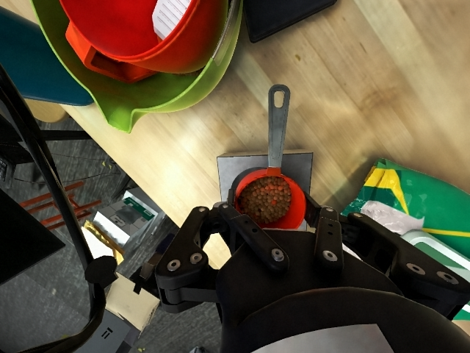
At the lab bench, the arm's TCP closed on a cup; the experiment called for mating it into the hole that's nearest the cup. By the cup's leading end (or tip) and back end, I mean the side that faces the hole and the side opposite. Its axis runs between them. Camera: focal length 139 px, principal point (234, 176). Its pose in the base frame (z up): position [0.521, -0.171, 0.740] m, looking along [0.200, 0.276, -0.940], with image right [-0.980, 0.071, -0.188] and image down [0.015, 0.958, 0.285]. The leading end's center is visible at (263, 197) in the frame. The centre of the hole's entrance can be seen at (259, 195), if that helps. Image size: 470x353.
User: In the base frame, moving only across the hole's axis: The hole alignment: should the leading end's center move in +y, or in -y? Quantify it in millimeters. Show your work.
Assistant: Move right ≈ -6.1 mm, along [-1.00, 0.04, 0.00]
Move away from the camera ≈ 2.6 mm, along [0.04, 1.00, 0.00]
y: -6.1 × 0.04 + 2.6 × 1.0 = 2.4 mm
So: +y, 2.4 mm
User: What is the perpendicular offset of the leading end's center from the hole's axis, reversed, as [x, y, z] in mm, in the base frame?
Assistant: [6.2, 2.3, 0.0]
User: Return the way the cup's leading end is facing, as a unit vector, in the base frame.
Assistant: [0.18, 0.08, -0.98]
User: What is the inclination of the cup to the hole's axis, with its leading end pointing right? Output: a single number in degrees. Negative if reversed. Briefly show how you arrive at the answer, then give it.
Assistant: Leading end at (263, 197)
30 mm back along its center line: (269, 207)
If it were straight, that would be at (264, 209)
The difference has a component of 5.2 px right
At about 0.98 px/mm, that's 5.2 / 0.98 = 5.3 mm
Its back end leans asin(5.3 / 30) = 10° that way, so its leading end points left
So: -10
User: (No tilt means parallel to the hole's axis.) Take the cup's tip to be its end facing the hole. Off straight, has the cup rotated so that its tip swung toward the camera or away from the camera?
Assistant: Away from the camera
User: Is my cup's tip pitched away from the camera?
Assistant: Yes.
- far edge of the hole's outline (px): (258, 221)
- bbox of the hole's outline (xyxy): [230, 167, 290, 221]
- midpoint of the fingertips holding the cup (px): (264, 194)
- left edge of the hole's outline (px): (230, 194)
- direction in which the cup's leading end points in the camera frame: [0.01, -0.20, 0.98]
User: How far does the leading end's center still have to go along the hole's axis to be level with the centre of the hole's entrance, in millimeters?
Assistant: Unclear from this far: roughly 2 to 22 mm. A closer look would help.
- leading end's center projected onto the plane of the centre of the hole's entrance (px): (263, 194)
